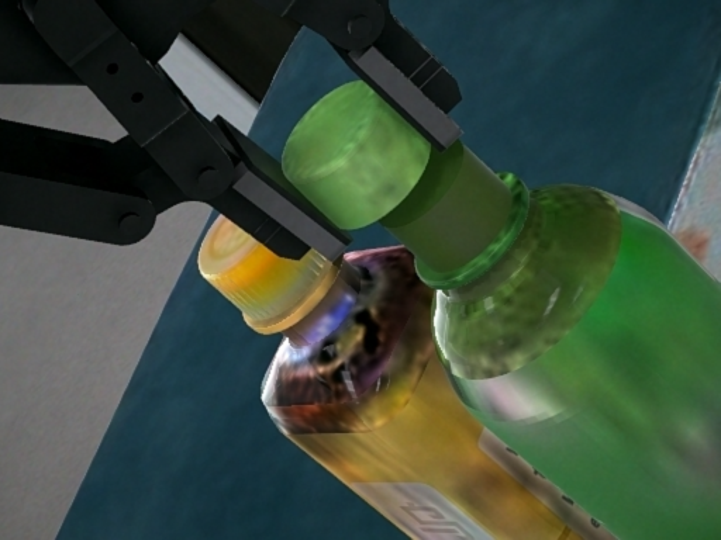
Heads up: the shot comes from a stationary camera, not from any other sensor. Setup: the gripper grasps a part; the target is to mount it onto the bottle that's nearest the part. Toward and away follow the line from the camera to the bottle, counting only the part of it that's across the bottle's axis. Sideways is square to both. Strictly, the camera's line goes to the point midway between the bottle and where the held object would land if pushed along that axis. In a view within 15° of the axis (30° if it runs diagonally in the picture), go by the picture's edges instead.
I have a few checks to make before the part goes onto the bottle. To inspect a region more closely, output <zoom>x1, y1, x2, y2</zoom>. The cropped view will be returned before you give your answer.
<zoom>300, 70, 520, 290</zoom>
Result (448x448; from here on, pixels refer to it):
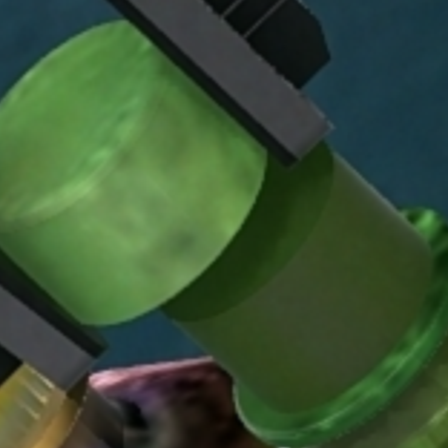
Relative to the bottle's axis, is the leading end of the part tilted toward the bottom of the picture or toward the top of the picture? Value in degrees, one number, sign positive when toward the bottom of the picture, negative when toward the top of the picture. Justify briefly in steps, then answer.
Leading end at [162, 220]
10 mm back along its center line: [104, 164]
If it were straight, that would be at [102, 165]
The difference has a component of 2.6 px toward the top of the picture
At about 9.23 px/mm, that's 2.6 / 9.23 = 0.3 mm
Its back end leans asin(0.3 / 10) = 2° that way, so its leading end points toward the bottom of the picture
Answer: 2
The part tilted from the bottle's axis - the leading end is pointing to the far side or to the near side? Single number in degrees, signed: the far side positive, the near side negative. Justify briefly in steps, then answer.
Leading end at [162, 220]
10 mm back along its center line: [104, 164]
If it were straight, that would be at [102, 165]
The difference has a component of 1.0 px to the near side
At about 4.09 px/mm, that's 1.0 / 4.09 = 0.2 mm
Its back end leans asin(0.2 / 10) = 1° that way, so its leading end points to the far side
Answer: 1
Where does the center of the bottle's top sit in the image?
[243, 227]
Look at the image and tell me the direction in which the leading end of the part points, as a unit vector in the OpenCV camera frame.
[0.63, 0.59, 0.50]
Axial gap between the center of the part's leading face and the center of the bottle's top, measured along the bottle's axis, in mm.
8.2 mm
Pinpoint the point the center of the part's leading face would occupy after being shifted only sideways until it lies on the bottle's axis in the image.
[195, 182]
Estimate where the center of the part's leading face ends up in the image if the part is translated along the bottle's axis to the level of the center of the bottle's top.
[211, 265]
